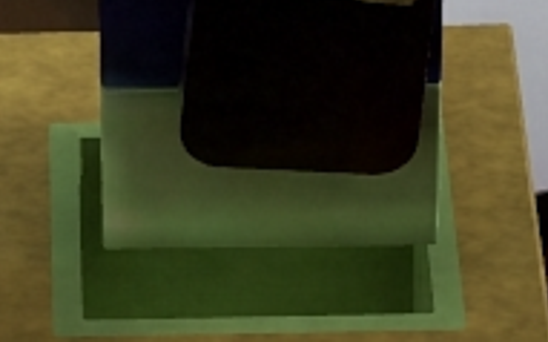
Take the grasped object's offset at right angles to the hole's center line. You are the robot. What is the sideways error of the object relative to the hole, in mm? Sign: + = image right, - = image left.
+1.4 mm

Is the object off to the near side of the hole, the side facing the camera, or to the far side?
far

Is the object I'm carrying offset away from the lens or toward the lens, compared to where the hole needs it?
It's offset away from the lens.

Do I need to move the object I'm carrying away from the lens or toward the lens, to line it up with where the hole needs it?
I need to move it toward the lens.

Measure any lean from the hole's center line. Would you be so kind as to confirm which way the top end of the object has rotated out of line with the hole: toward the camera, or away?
Toward
